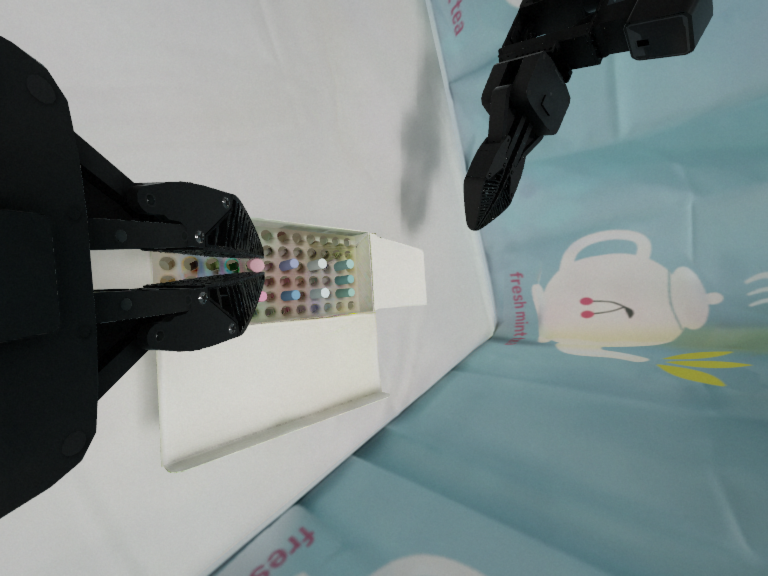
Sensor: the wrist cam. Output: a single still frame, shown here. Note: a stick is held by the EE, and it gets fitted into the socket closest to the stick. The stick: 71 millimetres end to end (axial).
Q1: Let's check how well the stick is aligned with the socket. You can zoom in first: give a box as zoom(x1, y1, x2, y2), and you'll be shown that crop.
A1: zoom(210, 220, 310, 320)
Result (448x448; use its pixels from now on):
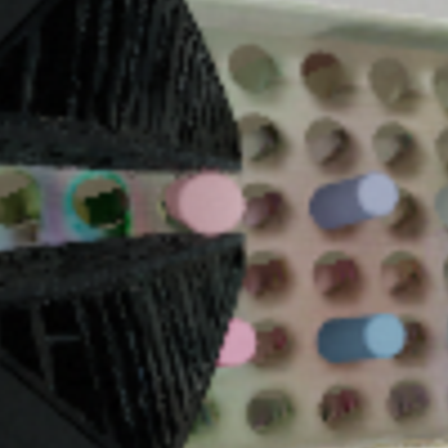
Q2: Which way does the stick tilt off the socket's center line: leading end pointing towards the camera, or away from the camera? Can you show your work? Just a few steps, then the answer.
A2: If it were straight, the stick would be seen about 23° from end-on
It's seen about 2° from end-on
Its back end leans 23 - 2 = 21° towards the camera, so its leading end points away from the camera
=> Away
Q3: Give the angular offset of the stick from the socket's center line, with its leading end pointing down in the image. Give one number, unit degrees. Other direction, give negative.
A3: -1
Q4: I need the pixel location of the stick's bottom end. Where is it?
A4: [192, 200]
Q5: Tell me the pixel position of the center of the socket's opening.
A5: [183, 204]
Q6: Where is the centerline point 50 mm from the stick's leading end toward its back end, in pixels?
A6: [204, 202]
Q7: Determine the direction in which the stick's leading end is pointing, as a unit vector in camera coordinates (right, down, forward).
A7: [-0.40, -0.07, 0.91]
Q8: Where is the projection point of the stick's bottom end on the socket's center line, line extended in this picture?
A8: [194, 201]
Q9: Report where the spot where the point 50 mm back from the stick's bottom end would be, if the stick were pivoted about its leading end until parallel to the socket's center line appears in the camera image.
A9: [327, 159]
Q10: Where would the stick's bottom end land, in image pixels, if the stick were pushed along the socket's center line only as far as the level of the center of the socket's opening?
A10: [181, 203]
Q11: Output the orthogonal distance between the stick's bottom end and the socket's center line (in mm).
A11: 0.4 mm
